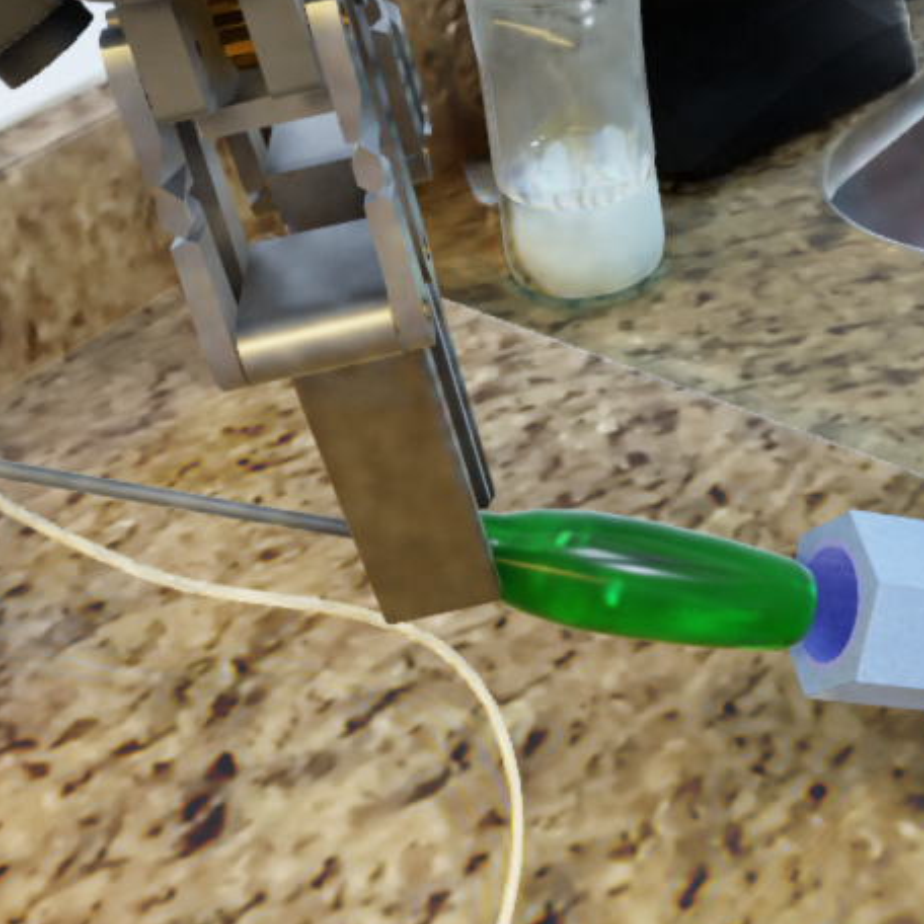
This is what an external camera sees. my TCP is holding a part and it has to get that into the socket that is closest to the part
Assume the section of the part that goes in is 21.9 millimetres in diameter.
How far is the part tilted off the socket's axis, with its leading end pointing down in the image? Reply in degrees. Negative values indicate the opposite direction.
+2.5
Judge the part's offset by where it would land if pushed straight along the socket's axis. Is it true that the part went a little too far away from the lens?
No
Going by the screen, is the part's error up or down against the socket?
The error is down on the screen.
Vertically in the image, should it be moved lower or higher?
Higher
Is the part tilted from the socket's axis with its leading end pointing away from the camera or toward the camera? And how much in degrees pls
toward, 4.6 degrees
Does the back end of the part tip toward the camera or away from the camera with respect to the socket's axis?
away
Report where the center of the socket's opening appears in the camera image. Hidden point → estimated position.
(826, 604)
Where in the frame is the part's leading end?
(806, 608)
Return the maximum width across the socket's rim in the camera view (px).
118 px
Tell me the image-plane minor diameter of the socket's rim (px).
59 px
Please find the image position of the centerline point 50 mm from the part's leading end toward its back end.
(572, 567)
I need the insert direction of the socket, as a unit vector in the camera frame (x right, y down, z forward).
[0.91, 0.16, 0.38]
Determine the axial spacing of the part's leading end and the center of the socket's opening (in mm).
6.3 mm
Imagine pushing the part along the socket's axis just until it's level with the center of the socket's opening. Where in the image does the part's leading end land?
(833, 612)
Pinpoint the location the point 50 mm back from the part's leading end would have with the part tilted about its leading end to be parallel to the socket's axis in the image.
(577, 580)
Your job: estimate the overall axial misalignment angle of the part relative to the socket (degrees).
5.2 degrees
